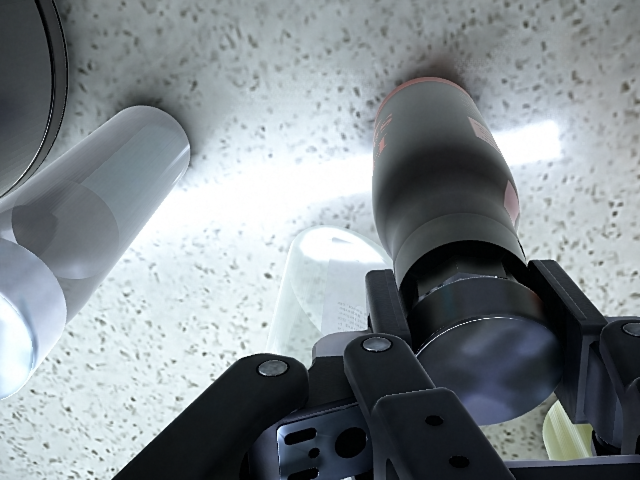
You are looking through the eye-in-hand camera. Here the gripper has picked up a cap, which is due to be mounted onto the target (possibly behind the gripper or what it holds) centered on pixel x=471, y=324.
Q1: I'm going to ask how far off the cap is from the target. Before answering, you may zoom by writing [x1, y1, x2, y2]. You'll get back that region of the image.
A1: [400, 190, 630, 420]
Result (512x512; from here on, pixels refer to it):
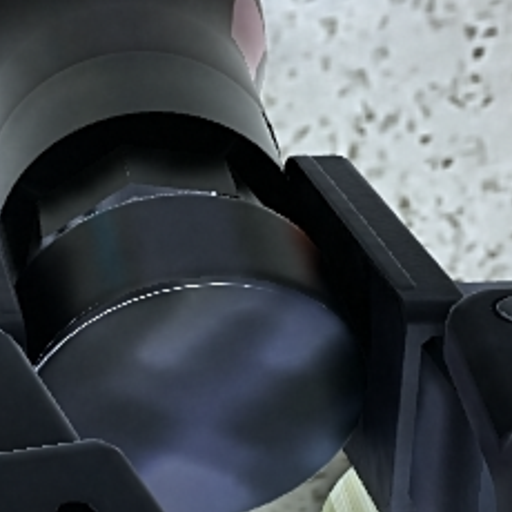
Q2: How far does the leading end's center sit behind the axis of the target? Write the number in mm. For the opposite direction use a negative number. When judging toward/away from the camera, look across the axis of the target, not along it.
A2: -0.2
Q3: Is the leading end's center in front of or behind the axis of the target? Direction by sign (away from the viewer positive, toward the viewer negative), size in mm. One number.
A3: -0.2
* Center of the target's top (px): (159, 300)
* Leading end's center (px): (164, 319)
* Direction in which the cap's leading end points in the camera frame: [-0.02, -0.57, 0.82]
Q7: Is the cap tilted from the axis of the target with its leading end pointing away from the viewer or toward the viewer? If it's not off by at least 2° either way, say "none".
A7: Toward
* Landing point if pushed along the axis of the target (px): (159, 298)
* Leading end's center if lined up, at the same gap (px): (164, 321)
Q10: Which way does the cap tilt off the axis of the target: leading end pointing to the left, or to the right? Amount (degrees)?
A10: 3° left
